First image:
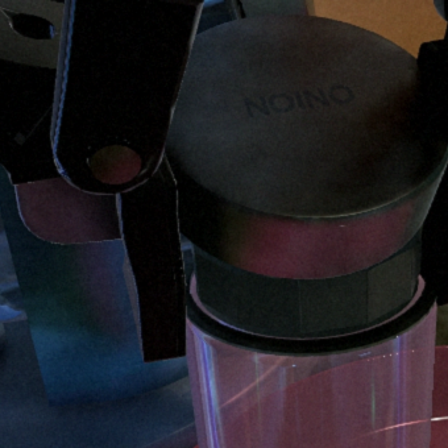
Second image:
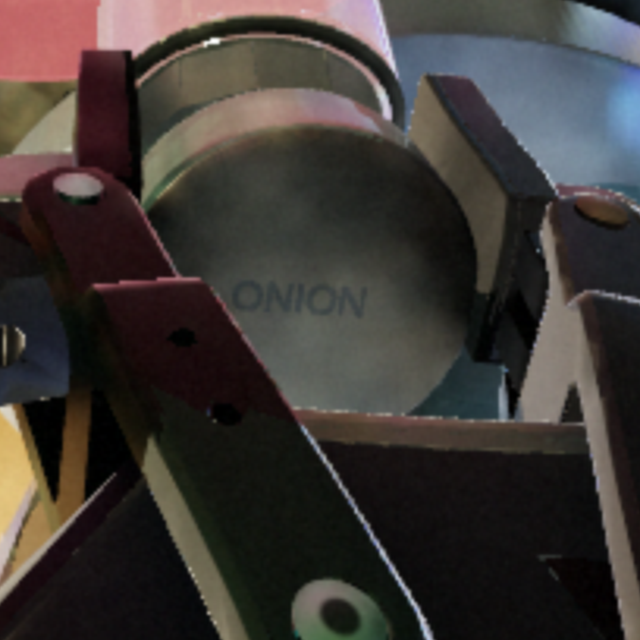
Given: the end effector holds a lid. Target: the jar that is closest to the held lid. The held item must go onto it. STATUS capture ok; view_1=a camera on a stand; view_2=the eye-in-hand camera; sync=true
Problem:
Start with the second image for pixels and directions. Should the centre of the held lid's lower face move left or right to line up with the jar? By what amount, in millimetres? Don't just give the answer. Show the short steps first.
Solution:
Leading end at (279, 249), jar at (256, 187)
Gap along the axis ≈ 10.7 mm
Pushed straight on, it lands at (270, 184)
Its miss has a component of 14.4 px right
Scale that way ≈ 7.49 px/mm
Offset = 14.4 / 7.49 = 1.9 mm
Answer: Left, 1.9 mm
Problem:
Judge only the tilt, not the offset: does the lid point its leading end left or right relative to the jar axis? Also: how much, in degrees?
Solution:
Left, 6°
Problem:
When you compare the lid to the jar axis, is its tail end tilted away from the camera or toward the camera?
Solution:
Toward
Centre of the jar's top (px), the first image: (303, 223)
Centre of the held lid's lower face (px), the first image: (291, 165)
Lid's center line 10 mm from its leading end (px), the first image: (298, 116)
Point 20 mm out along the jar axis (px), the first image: (297, 103)
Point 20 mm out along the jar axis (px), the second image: (271, 314)
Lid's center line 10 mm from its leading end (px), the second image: (293, 286)
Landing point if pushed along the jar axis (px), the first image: (294, 227)
